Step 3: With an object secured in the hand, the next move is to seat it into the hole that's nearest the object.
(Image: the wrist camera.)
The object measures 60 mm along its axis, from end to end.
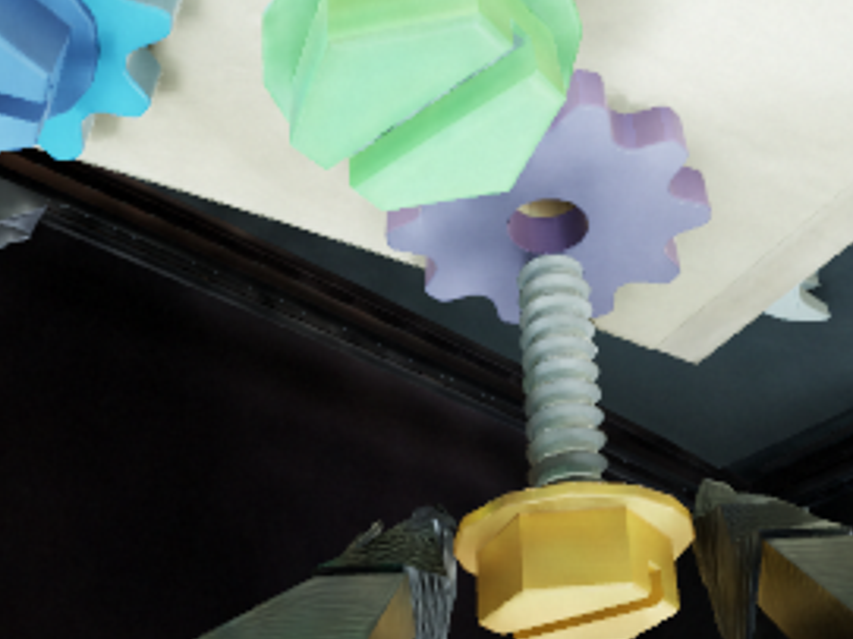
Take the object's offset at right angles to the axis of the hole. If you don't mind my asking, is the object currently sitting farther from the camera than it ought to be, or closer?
farther
